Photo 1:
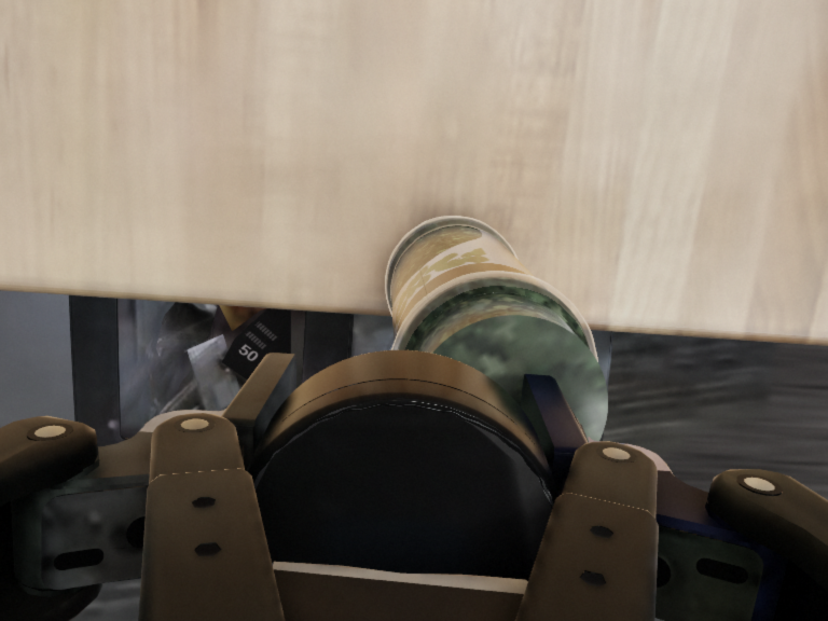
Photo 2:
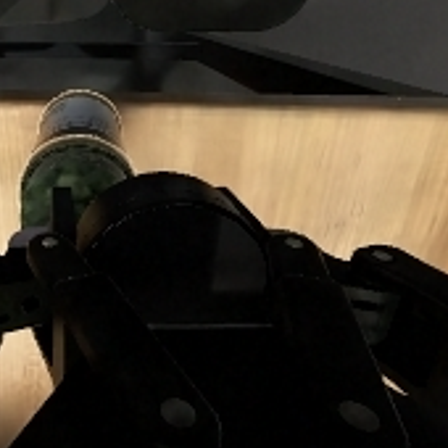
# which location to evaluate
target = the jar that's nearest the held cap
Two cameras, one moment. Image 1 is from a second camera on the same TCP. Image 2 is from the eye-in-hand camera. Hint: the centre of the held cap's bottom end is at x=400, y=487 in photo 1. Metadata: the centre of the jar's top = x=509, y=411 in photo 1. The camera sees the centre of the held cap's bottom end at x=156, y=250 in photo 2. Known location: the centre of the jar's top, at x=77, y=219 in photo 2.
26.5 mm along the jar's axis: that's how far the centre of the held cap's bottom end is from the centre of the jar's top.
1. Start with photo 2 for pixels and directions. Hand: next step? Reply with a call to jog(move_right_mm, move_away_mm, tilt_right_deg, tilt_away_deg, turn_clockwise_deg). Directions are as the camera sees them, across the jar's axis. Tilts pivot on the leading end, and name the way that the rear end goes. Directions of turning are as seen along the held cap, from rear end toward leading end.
jog(-23.5, 0.2, -3, 0, 0)
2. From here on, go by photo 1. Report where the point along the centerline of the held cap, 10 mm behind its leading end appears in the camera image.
x=399, y=519
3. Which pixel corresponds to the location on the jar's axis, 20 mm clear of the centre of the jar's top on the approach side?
x=529, y=455
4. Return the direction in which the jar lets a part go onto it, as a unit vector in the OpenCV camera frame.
[-0.05, -0.26, 0.96]
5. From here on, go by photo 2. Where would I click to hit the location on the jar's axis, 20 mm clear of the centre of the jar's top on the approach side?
x=77, y=248
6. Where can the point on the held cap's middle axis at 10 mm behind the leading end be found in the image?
x=164, y=269
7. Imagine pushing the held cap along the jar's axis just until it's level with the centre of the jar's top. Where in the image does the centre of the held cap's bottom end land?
x=144, y=211
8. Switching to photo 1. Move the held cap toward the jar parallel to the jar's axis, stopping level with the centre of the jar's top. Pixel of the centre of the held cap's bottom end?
x=396, y=423
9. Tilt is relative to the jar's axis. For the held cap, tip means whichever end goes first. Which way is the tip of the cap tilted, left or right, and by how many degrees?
Right, 3.1 degrees
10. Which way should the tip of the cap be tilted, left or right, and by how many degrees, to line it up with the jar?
Left, 3.1 degrees
